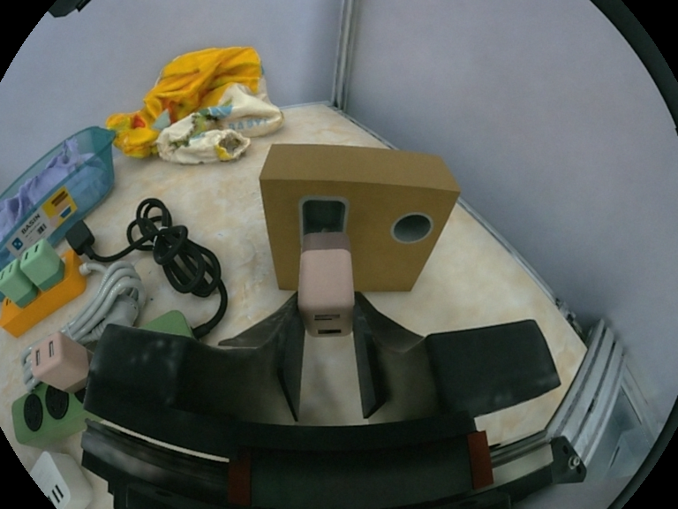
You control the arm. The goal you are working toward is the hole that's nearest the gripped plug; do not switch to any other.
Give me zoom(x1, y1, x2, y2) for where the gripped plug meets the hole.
zoom(250, 150, 440, 340)
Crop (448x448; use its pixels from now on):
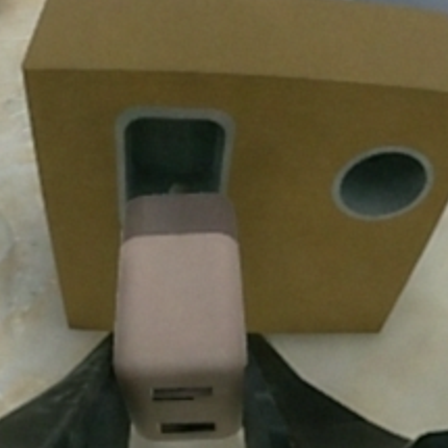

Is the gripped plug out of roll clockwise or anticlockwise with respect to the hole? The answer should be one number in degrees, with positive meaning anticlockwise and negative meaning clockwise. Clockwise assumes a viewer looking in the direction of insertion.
6

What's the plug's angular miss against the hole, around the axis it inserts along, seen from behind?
6 degrees counterclockwise

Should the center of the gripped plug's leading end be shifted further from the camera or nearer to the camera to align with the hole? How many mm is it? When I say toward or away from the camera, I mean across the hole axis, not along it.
1 mm nearer

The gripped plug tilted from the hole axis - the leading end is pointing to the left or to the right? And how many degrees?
0°

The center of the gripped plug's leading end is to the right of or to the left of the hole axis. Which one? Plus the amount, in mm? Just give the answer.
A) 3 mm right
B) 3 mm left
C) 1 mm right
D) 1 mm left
A
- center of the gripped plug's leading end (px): (182, 200)
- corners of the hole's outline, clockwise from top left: (123, 116), (227, 120), (214, 227), (126, 224)
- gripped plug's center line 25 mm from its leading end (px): (182, 273)
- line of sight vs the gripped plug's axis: 47°
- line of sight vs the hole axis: 44°
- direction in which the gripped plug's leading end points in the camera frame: [-0.04, -0.78, 0.63]
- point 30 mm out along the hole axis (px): (171, 260)
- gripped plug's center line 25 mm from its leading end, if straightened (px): (182, 273)
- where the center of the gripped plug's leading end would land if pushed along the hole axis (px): (182, 179)
